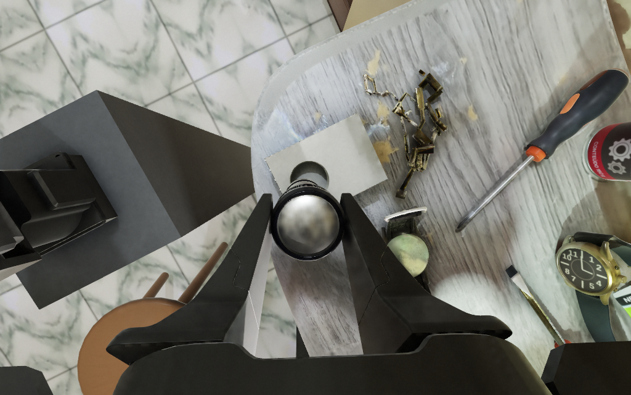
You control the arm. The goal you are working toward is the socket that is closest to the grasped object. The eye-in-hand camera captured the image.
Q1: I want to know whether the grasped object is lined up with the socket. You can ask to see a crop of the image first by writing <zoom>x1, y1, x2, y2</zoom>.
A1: <zoom>230, 130, 370, 270</zoom>
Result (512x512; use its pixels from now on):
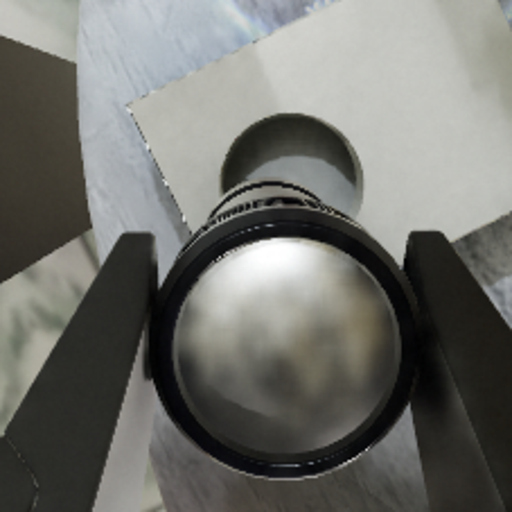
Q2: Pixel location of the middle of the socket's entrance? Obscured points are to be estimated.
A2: [291, 185]
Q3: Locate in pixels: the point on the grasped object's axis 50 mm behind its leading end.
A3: [276, 280]
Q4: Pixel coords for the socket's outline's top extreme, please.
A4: [291, 112]
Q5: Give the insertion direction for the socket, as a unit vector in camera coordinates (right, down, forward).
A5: [-0.05, -0.10, 0.99]
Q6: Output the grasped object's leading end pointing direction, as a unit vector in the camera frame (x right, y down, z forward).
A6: [-0.06, -0.11, 0.99]
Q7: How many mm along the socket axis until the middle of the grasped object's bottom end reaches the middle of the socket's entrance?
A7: Unclear from nearly end-on: roughly 0 to 12 mm. A side view would help.
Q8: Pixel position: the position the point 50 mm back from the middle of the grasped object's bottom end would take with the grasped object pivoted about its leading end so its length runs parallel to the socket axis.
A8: [275, 277]
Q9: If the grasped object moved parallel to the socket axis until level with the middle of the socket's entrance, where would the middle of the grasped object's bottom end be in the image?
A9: [270, 243]
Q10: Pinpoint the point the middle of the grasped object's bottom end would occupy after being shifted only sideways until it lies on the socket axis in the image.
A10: [292, 186]
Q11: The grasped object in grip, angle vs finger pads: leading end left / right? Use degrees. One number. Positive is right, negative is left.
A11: 0.9
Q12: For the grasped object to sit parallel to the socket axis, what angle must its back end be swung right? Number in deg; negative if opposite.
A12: -0.1
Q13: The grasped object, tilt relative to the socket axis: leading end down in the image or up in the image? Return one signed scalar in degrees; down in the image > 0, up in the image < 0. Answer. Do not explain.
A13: -0.6
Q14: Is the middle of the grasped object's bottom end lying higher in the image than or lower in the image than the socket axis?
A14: Lower
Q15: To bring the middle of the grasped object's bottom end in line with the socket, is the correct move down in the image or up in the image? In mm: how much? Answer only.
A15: Up, 11.9 mm
